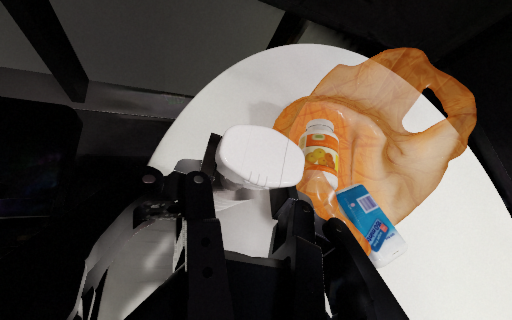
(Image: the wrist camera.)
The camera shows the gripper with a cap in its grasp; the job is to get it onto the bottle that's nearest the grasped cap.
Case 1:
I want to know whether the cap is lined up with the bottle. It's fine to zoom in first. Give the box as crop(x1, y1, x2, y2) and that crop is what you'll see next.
crop(180, 100, 300, 220)
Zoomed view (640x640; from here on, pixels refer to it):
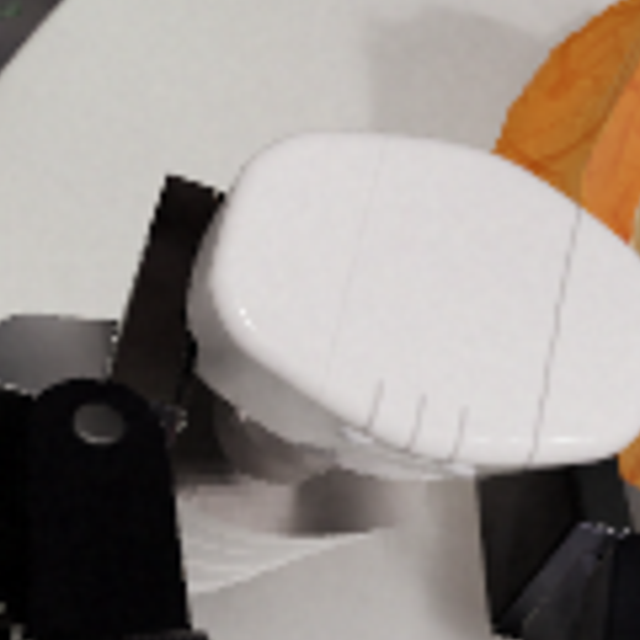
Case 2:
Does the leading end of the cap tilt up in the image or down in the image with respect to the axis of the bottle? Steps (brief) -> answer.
Leading end at (387, 337)
20 mm back along its center line: (458, 297)
If it were straight, that would be at (467, 274)
The difference has a component of 24.0 px down in the image
At about 9.8 px/mm, that's 24.0 / 9.8 = 2.4 mm
Its rear end leans asin(2.4 / 20) = 7° that way, so its leading end points up in the image
Final answer: up
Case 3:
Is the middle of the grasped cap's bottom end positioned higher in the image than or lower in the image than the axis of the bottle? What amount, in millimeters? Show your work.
Leading end at (387, 337), bottle at (306, 396)
Gap along the axis ≈ 17.4 mm
Pushed straight on, it lands at (334, 377)
Its miss has a component of 21.9 px up in the image
Scale that way ≈ 7.67 px/mm
Offset = 21.9 / 7.67 = 2.9 mm
Final answer: higher, 2.9 mm
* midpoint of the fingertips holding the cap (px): (360, 296)
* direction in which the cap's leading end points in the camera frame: [-0.35, 0.20, 0.92]
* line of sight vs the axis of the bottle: 23 deg
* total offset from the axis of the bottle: 4.6 mm
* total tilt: 8 deg
